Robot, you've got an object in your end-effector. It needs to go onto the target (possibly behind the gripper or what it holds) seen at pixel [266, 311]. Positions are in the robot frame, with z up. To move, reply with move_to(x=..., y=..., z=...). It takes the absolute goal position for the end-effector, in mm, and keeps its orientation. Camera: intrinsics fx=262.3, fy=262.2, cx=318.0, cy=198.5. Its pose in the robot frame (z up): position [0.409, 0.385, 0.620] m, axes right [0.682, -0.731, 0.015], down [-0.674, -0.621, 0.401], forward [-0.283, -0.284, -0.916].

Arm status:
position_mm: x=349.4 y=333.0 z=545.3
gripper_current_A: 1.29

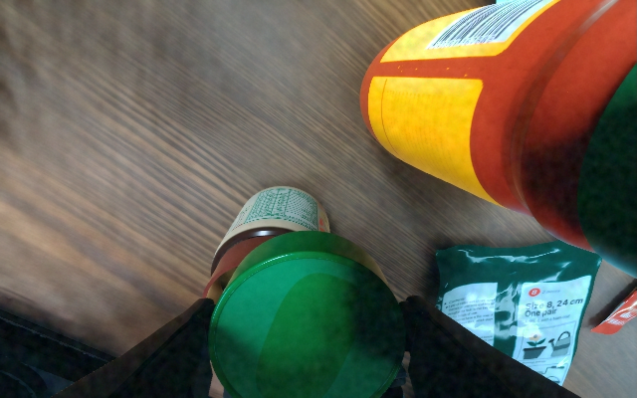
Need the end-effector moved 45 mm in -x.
move_to(x=304.4, y=333.0, z=545.3)
